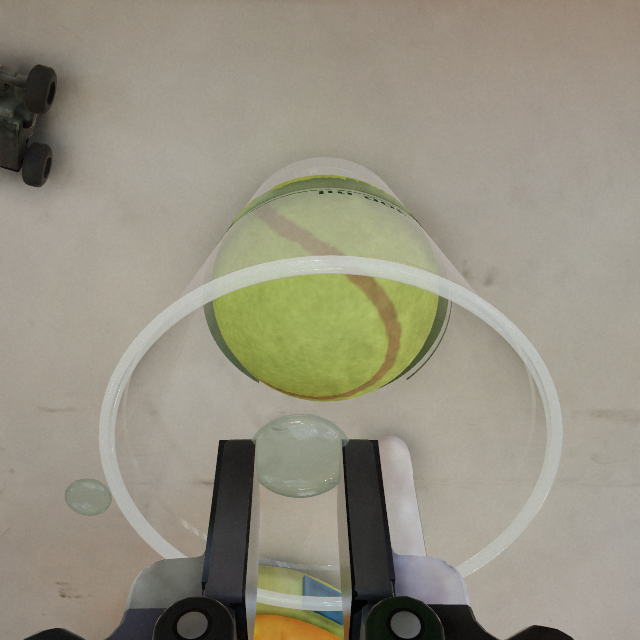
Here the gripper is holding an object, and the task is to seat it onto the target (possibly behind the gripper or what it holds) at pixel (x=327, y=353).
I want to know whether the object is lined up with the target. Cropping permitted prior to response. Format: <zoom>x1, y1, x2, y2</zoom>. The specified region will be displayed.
<zoom>140, 200, 440, 500</zoom>
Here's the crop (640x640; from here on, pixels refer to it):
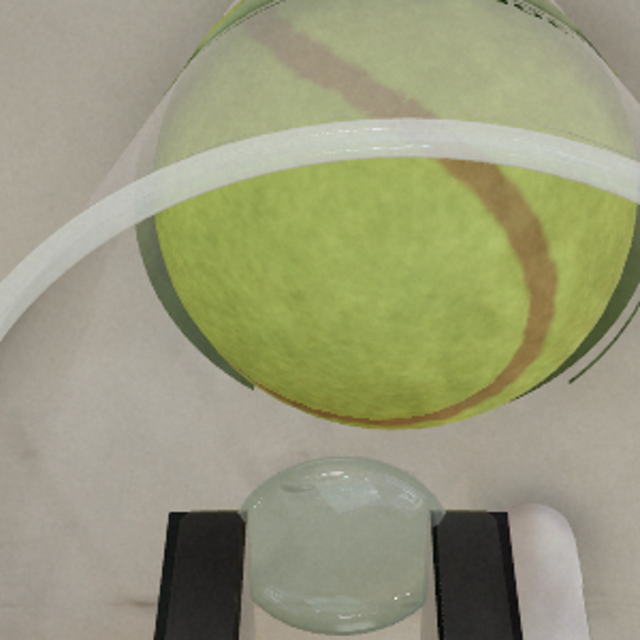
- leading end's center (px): x=341, y=525
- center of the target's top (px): x=399, y=326
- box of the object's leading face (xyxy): [235, 444, 446, 599]
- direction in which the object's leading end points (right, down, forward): [-0.02, -0.56, 0.83]
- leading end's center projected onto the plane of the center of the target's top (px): x=345, y=289
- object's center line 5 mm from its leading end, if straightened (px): x=341, y=561
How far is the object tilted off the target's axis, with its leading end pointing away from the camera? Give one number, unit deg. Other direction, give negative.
-2
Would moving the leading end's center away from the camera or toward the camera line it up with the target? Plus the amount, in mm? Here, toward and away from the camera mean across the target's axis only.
5.4 mm away
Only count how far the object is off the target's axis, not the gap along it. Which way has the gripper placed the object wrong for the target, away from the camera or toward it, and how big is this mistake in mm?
Toward the camera, 5.4 mm.
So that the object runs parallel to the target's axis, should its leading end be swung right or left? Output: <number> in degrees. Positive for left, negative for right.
-1
